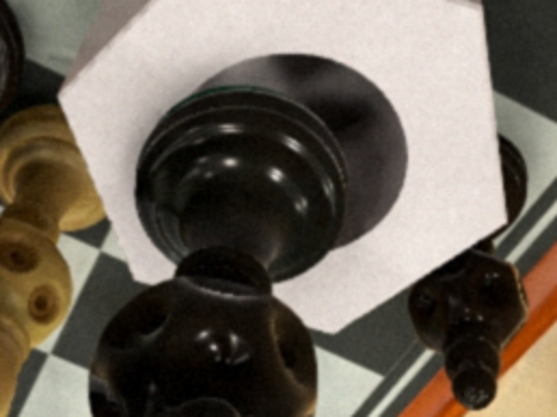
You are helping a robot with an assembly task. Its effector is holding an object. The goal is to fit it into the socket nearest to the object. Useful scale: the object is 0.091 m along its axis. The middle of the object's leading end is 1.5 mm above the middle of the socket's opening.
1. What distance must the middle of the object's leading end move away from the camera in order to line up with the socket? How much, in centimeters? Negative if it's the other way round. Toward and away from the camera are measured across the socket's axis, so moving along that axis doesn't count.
-0.30
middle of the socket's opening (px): [285, 162]
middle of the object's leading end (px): [241, 178]
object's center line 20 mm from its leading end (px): [227, 258]
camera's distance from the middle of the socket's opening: 15.4 cm
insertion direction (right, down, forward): [0.12, -0.67, 0.73]
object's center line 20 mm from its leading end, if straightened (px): [226, 258]
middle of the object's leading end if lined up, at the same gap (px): [284, 167]
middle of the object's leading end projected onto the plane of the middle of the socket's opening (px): [242, 173]
